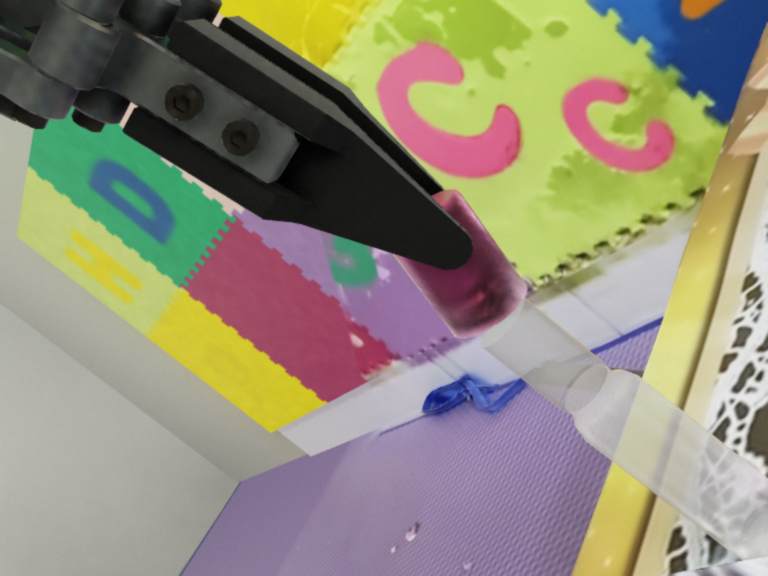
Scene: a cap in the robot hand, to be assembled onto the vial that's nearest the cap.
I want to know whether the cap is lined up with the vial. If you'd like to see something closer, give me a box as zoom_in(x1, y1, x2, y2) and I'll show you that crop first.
zoom_in(400, 240, 540, 380)
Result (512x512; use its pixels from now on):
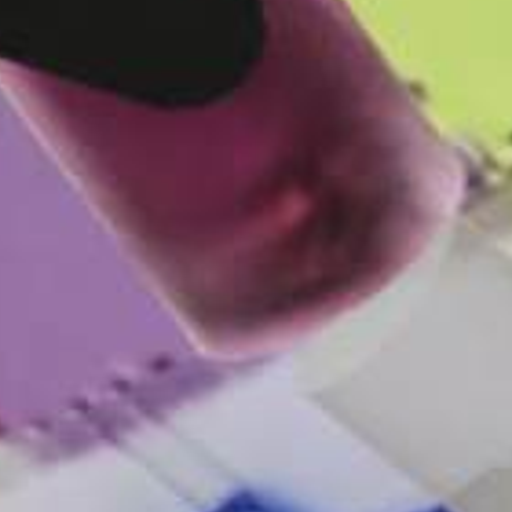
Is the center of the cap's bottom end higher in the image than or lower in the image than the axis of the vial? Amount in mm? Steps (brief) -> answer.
Leading end at [328, 257], vial at [373, 298]
Gap along the axis ≈ 3.2 mm
Pushed straight on, it lands at [374, 294]
Its miss has a component of 3.5 px toward the top of the picture
Scale that way ≈ 19.06 px/mm
Offset = 3.5 / 19.06 = 0.2 mm
So: higher, 0.2 mm
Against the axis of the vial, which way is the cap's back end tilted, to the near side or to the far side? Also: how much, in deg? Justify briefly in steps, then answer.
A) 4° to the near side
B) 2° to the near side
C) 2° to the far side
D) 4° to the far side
If it were straight, the cap would be seen about 74° from end-on
It's seen about 70° from end-on
Its back end leans 74 - 70 = 4° to the near side, so its leading end points to the far side
So: A
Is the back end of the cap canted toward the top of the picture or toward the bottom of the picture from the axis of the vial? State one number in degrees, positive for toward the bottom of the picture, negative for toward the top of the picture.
-14
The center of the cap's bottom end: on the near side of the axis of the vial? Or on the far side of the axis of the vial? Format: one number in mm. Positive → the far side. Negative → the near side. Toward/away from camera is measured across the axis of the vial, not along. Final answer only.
+0.3
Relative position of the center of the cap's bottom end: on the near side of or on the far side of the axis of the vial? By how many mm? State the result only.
far side, 0.3 mm
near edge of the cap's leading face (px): [373, 297]
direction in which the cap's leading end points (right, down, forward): [0.59, 0.77, 0.25]
